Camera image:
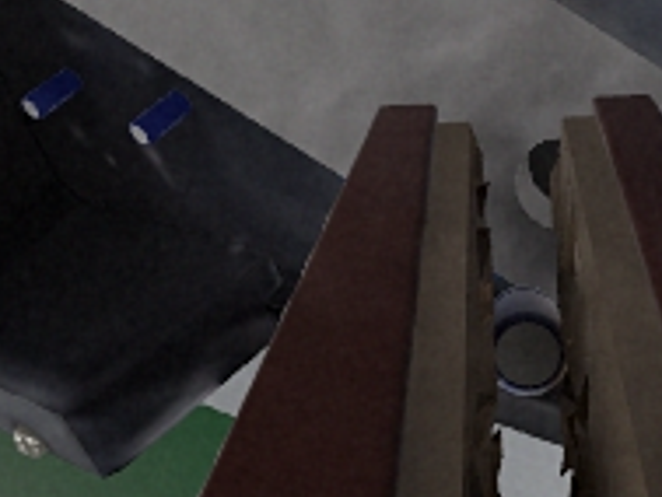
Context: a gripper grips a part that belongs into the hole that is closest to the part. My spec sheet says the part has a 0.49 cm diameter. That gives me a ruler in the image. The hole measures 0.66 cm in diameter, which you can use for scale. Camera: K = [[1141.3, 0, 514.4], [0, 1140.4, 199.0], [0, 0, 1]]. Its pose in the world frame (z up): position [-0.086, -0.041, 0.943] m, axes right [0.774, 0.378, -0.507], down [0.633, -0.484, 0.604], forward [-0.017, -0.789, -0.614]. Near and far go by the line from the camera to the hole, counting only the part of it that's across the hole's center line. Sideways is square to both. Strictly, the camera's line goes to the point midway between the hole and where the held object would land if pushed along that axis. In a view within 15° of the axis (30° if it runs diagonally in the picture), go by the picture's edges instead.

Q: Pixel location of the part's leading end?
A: [523, 321]
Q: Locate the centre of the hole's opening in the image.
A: [562, 184]
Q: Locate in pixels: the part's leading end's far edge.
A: [509, 356]
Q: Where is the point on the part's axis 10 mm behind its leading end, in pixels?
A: [527, 351]
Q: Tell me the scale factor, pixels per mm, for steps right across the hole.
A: 14.4
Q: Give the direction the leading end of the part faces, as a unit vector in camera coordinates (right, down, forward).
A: [-0.02, -0.06, 1.00]
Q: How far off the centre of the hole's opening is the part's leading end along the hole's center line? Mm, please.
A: 6 mm
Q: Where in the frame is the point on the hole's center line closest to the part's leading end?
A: [553, 206]
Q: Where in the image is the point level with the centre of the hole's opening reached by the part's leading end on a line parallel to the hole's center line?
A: [534, 292]
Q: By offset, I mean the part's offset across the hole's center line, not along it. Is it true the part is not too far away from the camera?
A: No
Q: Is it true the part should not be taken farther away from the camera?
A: Yes
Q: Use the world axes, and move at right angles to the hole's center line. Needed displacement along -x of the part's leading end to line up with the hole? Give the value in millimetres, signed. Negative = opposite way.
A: 3
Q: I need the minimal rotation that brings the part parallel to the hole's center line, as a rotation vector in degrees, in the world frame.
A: [15, -1, -1]
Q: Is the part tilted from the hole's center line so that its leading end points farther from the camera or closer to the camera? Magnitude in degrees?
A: 14 degrees farther
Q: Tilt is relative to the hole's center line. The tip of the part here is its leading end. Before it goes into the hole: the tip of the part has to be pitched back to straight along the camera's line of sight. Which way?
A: Toward the lens
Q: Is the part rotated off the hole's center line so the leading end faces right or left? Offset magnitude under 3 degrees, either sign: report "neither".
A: left
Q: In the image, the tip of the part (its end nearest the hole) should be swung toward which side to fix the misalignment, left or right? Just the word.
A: right
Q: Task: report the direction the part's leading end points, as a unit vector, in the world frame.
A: [-0.07, -0.76, -0.64]
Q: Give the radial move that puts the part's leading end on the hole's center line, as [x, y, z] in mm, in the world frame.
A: [-3.3, 6.3, -4.2]
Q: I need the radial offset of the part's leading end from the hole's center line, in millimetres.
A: 8
